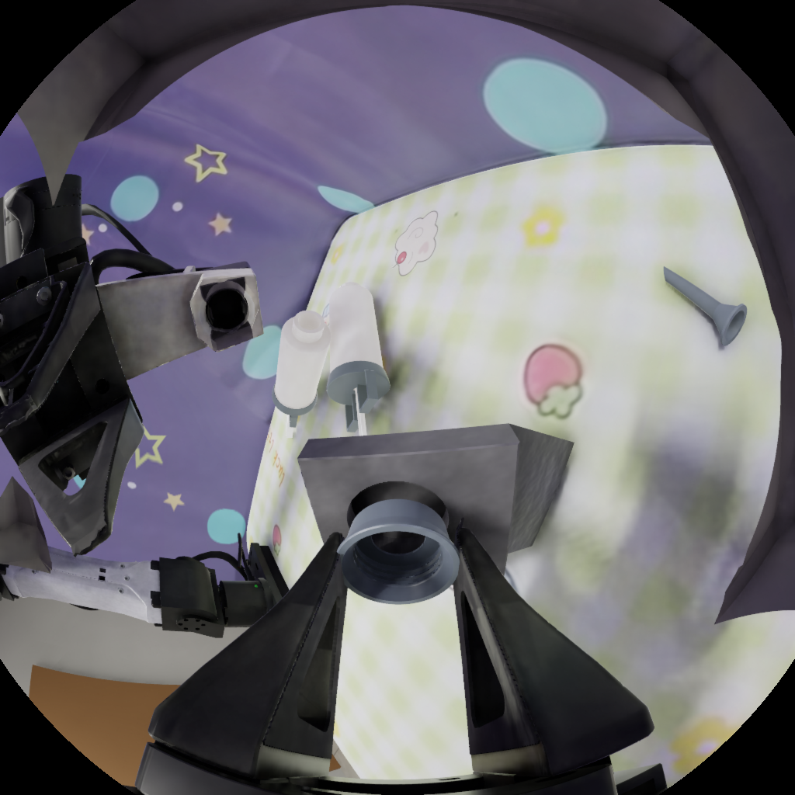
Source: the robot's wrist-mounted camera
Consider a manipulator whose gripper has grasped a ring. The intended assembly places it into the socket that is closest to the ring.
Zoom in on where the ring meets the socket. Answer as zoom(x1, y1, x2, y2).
zoom(250, 430, 440, 620)
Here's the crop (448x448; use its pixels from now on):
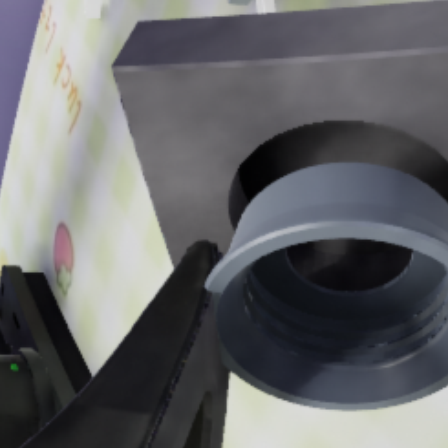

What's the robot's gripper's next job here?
It's lined up and straight, so push it straight in.
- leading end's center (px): (349, 247)
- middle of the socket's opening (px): (347, 216)
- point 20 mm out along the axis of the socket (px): (340, 323)
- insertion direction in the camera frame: [0.04, -0.35, 0.93]
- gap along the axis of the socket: 6 mm
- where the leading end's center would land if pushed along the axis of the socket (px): (351, 217)
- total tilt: 2.0°
